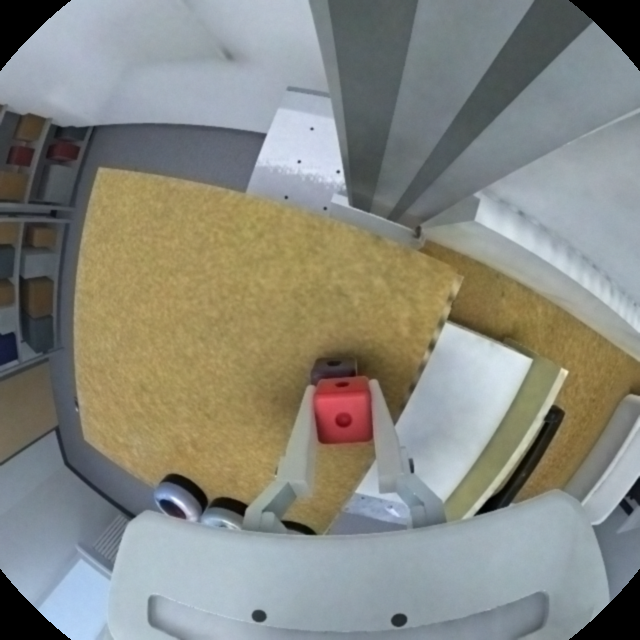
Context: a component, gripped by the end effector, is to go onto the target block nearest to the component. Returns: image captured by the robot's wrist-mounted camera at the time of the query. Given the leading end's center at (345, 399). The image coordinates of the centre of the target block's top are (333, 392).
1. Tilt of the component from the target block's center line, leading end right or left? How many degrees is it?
0°
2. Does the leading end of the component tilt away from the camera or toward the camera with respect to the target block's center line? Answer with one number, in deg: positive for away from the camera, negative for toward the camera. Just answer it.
7
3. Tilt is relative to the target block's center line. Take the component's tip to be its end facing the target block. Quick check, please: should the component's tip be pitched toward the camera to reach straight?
Yes
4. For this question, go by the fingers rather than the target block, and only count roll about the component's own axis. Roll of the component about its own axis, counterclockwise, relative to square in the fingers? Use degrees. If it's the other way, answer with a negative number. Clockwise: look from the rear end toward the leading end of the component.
-1
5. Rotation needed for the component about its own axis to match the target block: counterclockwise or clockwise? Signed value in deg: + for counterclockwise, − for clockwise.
-2
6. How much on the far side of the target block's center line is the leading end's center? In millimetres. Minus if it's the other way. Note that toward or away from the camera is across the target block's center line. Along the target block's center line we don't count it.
-4
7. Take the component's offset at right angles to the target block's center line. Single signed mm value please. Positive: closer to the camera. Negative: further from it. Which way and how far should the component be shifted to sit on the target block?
-4
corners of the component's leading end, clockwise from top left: (319, 378), (367, 375), (370, 419), (323, 422)
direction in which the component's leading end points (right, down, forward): [0.11, -0.08, 0.99]
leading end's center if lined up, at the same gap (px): (332, 402)
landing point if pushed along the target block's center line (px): (346, 389)
